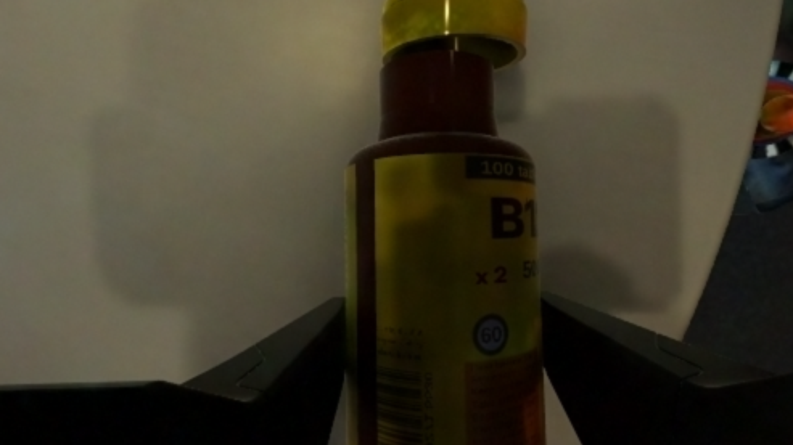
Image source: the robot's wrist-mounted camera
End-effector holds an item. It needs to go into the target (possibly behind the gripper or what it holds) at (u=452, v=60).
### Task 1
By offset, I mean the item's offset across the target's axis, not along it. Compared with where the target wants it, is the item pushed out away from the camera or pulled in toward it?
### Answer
Pulled in

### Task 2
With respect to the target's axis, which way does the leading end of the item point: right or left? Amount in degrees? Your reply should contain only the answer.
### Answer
0°

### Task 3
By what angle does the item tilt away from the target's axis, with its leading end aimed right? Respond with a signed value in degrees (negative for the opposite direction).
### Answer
0

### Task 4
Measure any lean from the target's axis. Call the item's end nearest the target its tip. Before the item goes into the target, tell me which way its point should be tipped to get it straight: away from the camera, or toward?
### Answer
Toward

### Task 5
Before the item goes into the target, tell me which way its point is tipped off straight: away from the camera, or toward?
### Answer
Away

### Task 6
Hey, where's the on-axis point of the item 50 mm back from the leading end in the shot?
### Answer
x=440, y=259

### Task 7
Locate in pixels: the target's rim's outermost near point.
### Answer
x=454, y=37

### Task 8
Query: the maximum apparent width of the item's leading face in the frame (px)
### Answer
115 px

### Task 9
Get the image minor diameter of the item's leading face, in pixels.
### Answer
44 px

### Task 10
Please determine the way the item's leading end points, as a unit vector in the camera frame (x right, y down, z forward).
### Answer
[-0.02, -1.00, 0.07]

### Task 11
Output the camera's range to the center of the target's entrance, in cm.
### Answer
12.0 cm

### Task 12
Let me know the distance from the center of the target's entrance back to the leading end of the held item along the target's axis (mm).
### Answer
5.0 mm

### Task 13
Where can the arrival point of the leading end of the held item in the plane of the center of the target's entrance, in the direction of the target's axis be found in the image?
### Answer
x=435, y=57

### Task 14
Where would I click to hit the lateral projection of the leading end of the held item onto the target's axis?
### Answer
x=453, y=78
